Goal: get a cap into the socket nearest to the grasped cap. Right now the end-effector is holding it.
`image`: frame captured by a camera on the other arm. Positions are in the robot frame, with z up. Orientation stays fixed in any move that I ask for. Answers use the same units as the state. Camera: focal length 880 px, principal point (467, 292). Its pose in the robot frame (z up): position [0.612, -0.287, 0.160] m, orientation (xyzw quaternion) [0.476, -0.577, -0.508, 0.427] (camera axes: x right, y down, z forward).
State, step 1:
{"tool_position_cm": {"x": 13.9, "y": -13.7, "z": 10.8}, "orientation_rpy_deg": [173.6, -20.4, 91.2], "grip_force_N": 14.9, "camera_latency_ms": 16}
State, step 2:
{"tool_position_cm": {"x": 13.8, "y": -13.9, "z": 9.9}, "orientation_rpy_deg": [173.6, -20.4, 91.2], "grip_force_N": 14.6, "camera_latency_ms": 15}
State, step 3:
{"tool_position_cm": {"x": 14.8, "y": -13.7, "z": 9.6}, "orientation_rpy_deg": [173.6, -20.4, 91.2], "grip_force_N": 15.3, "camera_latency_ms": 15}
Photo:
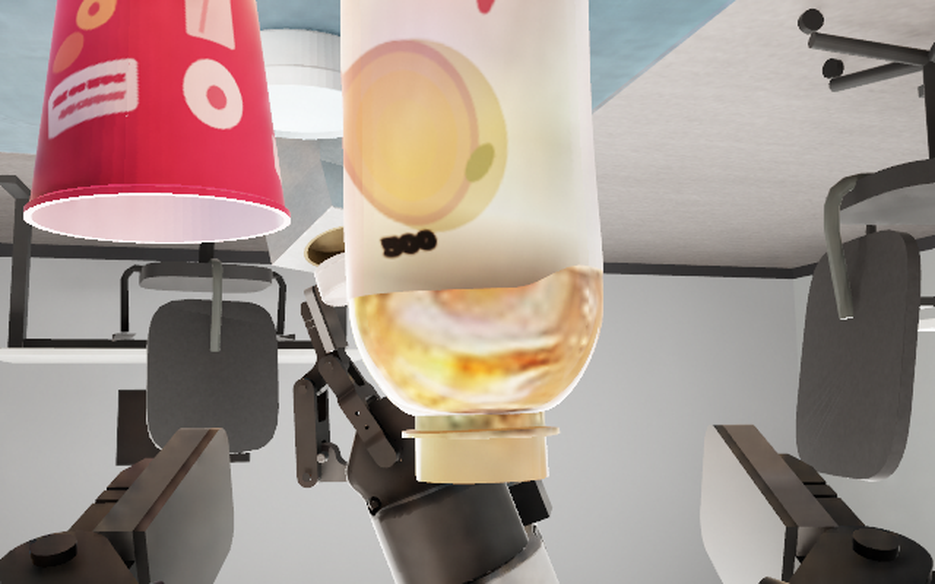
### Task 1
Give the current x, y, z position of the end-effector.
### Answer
{"x": 14.8, "y": -13.7, "z": 9.6}
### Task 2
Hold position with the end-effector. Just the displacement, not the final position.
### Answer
{"x": 0.0, "y": 0.0, "z": 0.0}
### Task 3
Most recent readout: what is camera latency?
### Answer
15 ms
